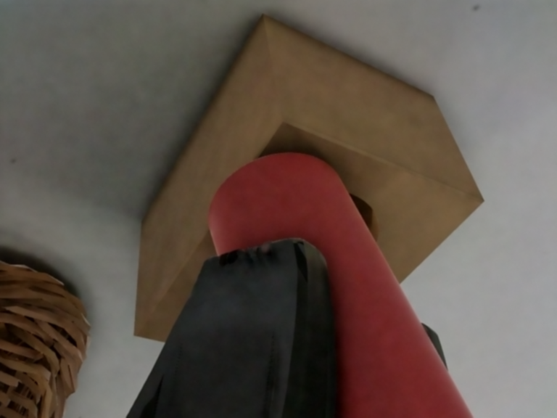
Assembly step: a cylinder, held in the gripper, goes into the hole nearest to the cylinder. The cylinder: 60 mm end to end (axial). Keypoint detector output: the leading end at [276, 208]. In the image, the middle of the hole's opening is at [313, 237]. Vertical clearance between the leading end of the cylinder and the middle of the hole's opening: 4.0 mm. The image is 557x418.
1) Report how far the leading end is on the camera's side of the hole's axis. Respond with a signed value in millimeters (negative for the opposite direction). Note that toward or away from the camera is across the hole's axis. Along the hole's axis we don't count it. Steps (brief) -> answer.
Leading end at [276, 208], hole at [313, 237]
Gap along the axis ≈ 4.0 mm
Pushed straight in, it lands at [274, 195]
Its miss has a component of 47.9 px nearer to the camera
Scale that way ≈ 3.25 px/mm
Offset = 47.9 / 3.25 = 14.7 mm
Final answer: 14.7
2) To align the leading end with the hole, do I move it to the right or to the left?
right
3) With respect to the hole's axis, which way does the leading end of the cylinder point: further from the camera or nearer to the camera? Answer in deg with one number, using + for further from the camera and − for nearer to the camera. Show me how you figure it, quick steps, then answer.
If it were straight, the cylinder would be seen about 44° from end-on
It's seen about 44° from end-on
Its tail end leans 44 - 44 = 0°
Final answer: 0
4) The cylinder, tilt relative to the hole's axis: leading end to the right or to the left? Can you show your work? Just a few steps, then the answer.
Leading end at [276, 208]
30 mm back along its center line: [322, 322]
If it were straight, that would be at [294, 330]
The difference has a component of 28.1 px to the right
At about 5.86 px/mm, that's 28.1 / 5.86 = 4.8 mm
Its tail end leans asin(4.8 / 30) = 9° that way, so its leading end points to the left
Final answer: left
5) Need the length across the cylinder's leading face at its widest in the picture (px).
140 px
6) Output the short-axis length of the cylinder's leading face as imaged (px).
102 px
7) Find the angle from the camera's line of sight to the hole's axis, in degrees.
47 deg
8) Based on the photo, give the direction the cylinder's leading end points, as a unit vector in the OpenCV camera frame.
[-0.26, -0.65, 0.72]
